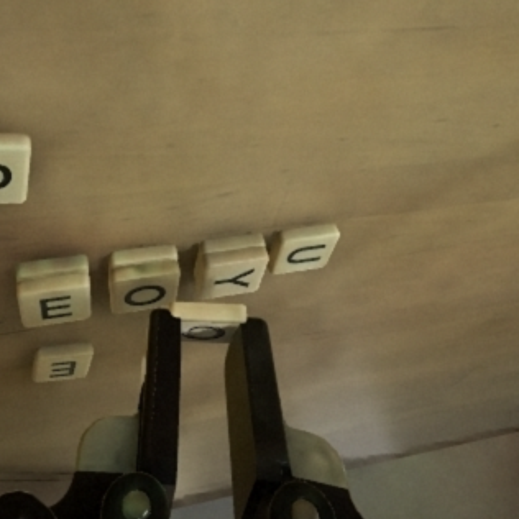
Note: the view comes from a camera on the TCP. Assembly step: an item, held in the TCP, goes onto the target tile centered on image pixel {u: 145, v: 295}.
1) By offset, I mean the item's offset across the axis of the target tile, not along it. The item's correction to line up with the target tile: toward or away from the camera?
Away

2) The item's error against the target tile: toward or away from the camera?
Toward

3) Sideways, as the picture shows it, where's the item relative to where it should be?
Too far right

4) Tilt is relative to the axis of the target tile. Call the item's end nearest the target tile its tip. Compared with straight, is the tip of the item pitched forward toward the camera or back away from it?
The tip is pitched forward toward the camera.

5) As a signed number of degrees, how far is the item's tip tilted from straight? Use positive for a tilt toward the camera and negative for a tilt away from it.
+6.7°

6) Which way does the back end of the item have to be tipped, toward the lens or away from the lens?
Toward the lens

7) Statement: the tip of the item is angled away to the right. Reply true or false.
true

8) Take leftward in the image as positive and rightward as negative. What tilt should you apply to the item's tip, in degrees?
13.0°

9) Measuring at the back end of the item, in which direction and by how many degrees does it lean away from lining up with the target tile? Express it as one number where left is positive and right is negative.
+13.0°
